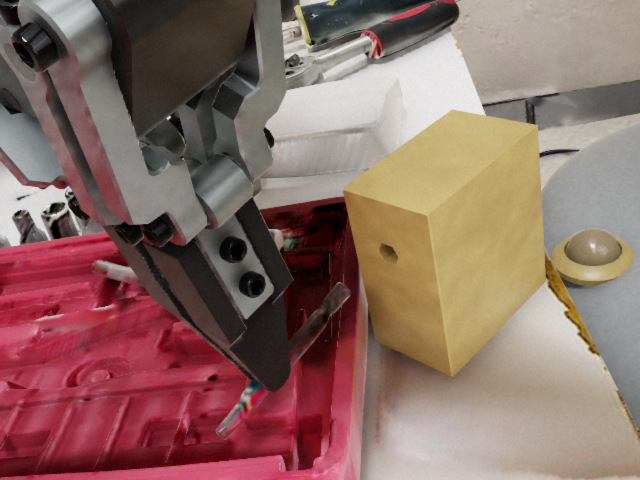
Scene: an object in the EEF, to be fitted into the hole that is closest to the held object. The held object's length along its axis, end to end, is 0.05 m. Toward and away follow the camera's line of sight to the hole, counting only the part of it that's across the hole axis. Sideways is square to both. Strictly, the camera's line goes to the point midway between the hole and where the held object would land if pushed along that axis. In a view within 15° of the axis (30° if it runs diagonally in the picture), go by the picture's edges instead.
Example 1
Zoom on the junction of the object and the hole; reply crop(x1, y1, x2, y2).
crop(260, 200, 430, 370)
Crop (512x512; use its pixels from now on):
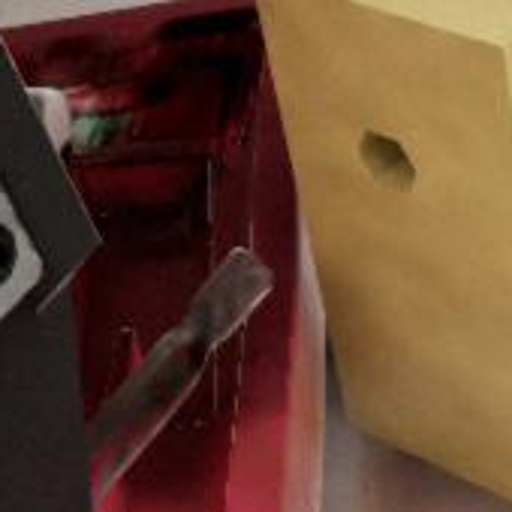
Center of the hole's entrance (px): (387, 162)
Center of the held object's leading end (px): (257, 264)
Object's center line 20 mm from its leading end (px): (112, 431)
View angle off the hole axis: 55.4 degrees
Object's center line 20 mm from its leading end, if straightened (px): (98, 394)
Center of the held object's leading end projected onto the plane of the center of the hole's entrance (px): (386, 158)
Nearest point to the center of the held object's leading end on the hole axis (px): (258, 268)
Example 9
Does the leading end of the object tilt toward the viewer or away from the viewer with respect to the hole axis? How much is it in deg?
Toward, 10.6 degrees
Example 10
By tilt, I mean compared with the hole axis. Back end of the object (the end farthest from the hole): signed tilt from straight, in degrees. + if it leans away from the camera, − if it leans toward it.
10.6°
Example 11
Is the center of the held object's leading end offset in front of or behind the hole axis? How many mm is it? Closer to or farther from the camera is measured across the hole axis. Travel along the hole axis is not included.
In front, 0.3 mm
